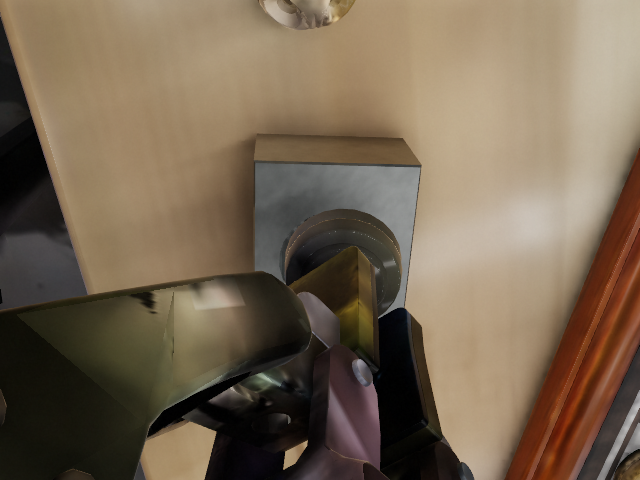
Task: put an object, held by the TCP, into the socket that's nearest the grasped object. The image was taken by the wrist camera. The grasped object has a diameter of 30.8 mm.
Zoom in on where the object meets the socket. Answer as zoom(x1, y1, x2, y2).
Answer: zoom(110, 0, 440, 330)
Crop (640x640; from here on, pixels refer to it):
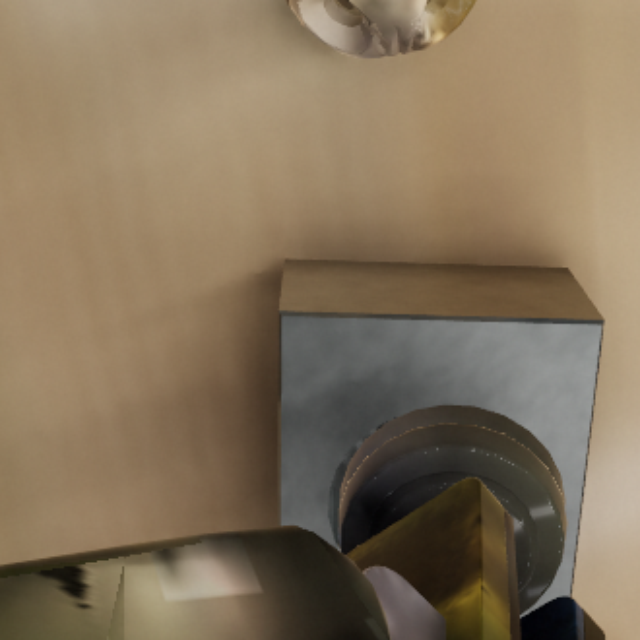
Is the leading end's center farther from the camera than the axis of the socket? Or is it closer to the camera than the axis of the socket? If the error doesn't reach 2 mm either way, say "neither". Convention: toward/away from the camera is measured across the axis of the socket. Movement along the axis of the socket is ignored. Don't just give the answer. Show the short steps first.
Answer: Leading end at [452, 506], socket at [430, 506]
Gap along the axis ≈ 23.0 mm
Pushed straight in, it lands at [437, 441]
Its miss has a component of 63.0 px closer to the camera
Scale that way ≈ 5.77 px/mm
Offset = 63.0 / 5.77 = 10.9 mm
=> Closer
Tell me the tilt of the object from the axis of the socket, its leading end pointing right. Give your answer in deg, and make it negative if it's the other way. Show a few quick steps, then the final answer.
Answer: Leading end at [452, 506]
10 mm back along its center line: [452, 544]
If it were straight, that would be at [459, 540]
The difference has a component of 8.2 px left
At about 7.68 px/mm, that's 8.2 / 7.68 = 1.1 mm
Its tail end leans asin(1.1 / 10) = 6° that way, so its leading end points right
=> 6
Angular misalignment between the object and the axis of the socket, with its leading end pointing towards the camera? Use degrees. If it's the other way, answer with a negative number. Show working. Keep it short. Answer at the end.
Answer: If it were straight, the object would be seen about 27° from end-on
It's seen about 30° from end-on
Its tail end leans 30 - 27 = 3° farther from the camera, so its leading end points closer to the camera
=> 3
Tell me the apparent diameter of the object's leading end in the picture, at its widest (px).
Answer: 226 px
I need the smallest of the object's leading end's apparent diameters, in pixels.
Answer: 195 px
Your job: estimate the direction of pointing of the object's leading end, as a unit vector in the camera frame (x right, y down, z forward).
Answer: [0.03, -0.47, 0.88]
